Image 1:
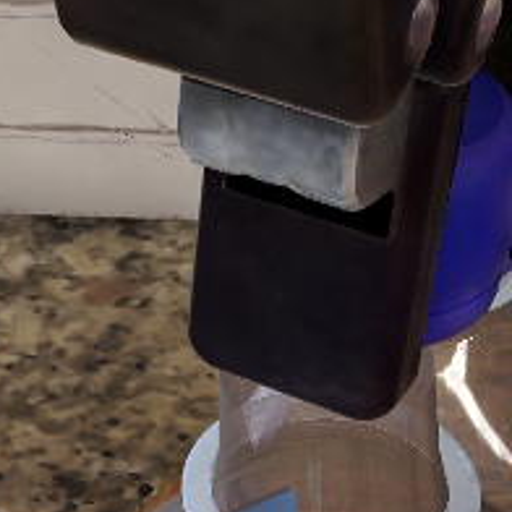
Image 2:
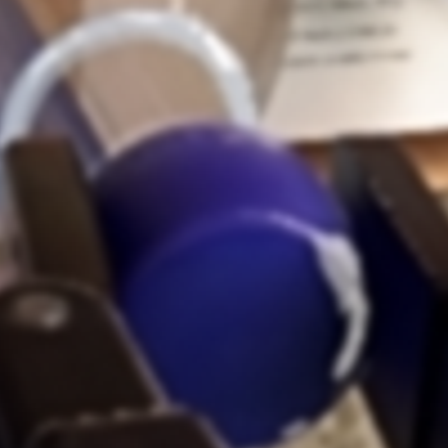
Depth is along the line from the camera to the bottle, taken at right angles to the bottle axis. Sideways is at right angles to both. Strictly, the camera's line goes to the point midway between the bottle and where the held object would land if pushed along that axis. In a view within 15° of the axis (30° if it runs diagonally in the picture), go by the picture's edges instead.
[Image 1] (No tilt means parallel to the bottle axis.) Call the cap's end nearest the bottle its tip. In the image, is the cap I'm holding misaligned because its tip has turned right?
No
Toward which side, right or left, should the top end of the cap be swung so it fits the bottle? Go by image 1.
left
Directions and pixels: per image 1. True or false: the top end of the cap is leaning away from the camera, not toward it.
True
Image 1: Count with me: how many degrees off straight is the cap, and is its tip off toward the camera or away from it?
4 degrees, toward the camera.
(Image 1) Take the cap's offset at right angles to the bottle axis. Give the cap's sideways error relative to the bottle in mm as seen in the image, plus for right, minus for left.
+2.9 mm
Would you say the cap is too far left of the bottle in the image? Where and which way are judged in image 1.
No
